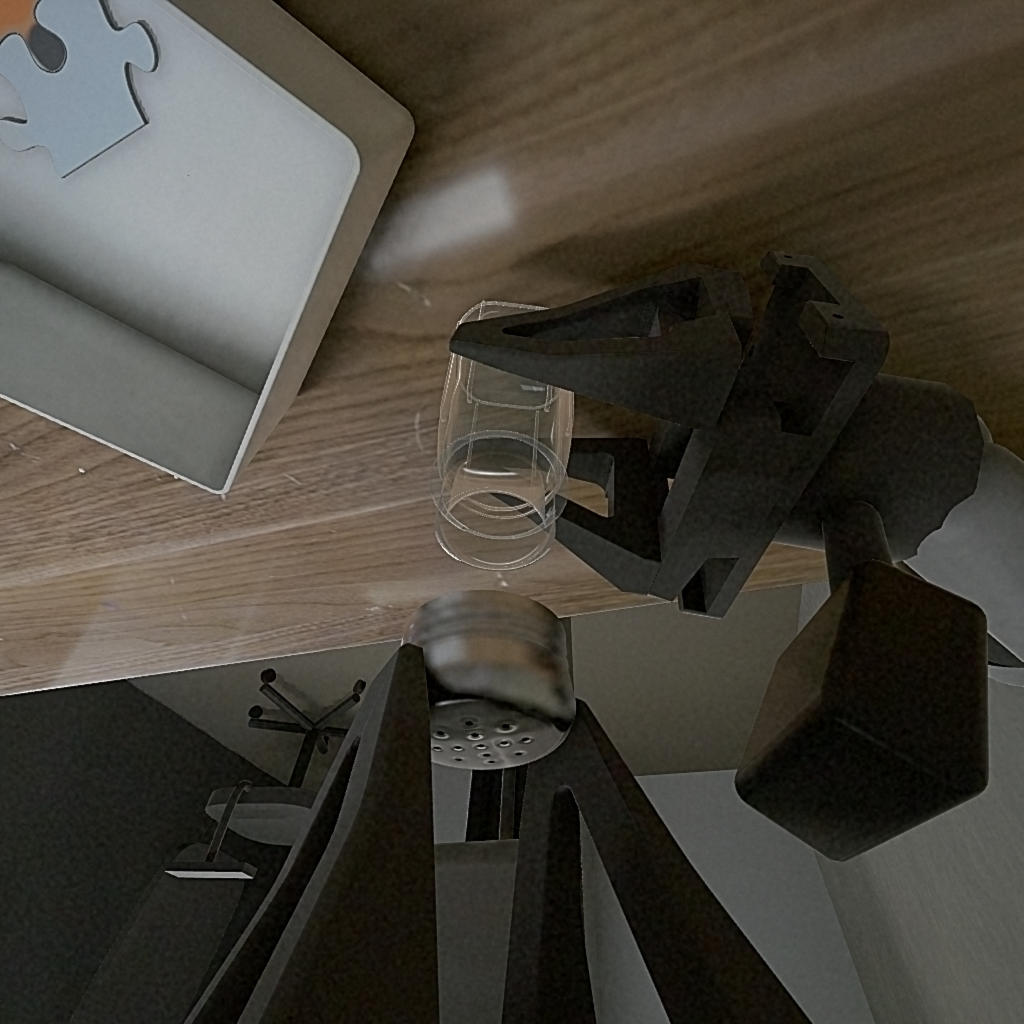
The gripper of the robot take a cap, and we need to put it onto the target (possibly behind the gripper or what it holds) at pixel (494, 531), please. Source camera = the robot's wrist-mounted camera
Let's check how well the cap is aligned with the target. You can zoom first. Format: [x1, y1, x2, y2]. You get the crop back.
[220, 430, 610, 820]
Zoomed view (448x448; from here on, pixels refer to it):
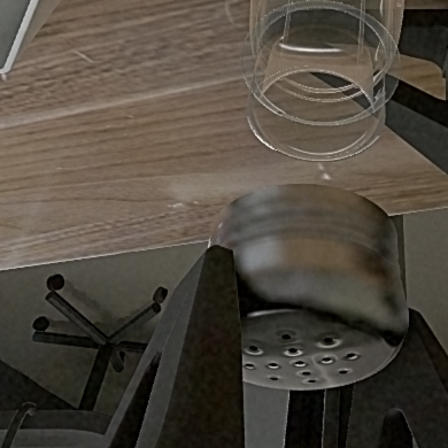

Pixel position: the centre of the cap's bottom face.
(304, 241)

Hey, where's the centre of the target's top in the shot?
(315, 116)

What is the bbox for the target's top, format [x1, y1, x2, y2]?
[246, 63, 384, 162]

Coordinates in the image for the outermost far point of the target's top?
(310, 162)

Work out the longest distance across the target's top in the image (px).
139 px

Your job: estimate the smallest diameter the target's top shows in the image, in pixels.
99 px

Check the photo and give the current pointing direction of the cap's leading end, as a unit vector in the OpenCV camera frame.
[-0.01, -0.67, 0.74]

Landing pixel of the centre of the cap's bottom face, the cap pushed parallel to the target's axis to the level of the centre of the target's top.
(316, 122)

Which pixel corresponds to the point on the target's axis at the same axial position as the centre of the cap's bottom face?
(303, 236)

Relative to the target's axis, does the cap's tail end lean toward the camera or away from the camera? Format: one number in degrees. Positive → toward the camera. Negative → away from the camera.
0

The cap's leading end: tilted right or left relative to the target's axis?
Left

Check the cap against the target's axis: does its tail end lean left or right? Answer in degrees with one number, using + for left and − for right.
-3

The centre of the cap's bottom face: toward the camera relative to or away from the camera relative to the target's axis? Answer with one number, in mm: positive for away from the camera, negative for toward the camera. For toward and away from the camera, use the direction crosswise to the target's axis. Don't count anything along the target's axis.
1.8
